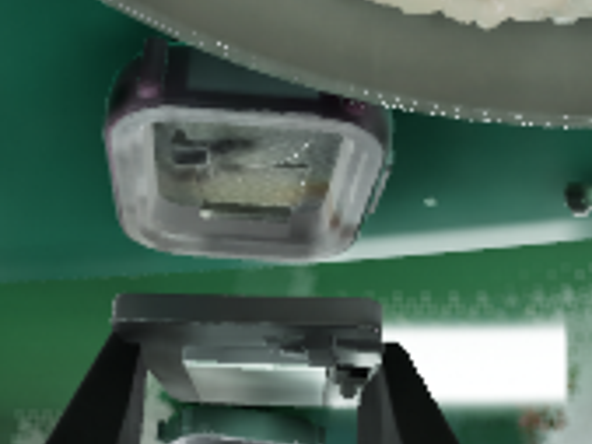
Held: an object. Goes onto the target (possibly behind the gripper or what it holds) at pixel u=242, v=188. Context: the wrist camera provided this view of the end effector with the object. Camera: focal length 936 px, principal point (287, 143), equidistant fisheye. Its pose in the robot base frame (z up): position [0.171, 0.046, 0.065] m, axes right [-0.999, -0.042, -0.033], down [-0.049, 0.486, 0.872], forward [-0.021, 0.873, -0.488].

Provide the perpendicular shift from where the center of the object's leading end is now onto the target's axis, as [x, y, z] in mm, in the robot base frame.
[3.6, 2.1, 0.0]
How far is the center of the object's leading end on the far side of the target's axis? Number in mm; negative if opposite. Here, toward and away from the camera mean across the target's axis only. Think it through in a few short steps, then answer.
Leading end at (262, 345), target at (242, 188)
Gap along the axis ≈ 22.4 mm
Pushed straight on, it lands at (269, 183)
Its miss has a component of 7.2 px towards the camera
Scale that way ≈ 3.35 px/mm
Offset = 7.2 / 3.35 = 2.1 mm
Final answer: -2.1
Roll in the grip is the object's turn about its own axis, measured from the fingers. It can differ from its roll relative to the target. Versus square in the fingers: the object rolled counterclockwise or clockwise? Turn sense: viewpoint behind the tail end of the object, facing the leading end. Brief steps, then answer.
Across its leading end, its midline runs from (146, 341) to (381, 347)
Square in the fingers, that would run from (144, 336) to (379, 353)
So it's rolled about 10° counterclockwise
Final answer: counterclockwise
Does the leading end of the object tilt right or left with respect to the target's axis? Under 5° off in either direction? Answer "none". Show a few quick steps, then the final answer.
Leading end at (262, 345)
10 mm back along its center line: (257, 425)
If it were straight, that would be at (258, 425)
The difference has a component of 1.0 px left
At about 8.42 px/mm, that's 1.0 / 8.42 = 0.1 mm
Its tail end leans asin(0.1 / 10) = 1° that way, so its leading end points right
Final answer: none
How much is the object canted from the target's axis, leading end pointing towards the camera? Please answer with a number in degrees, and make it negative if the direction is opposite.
1
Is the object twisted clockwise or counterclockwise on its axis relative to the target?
counterclockwise
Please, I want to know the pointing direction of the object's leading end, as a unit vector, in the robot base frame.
[-0.01, -0.01, -1.00]
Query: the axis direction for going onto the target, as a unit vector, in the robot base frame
[0.00, 0.00, -1.00]
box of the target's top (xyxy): [129, 109, 364, 247]
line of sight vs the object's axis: 74°
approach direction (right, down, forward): [0.03, -0.87, 0.49]
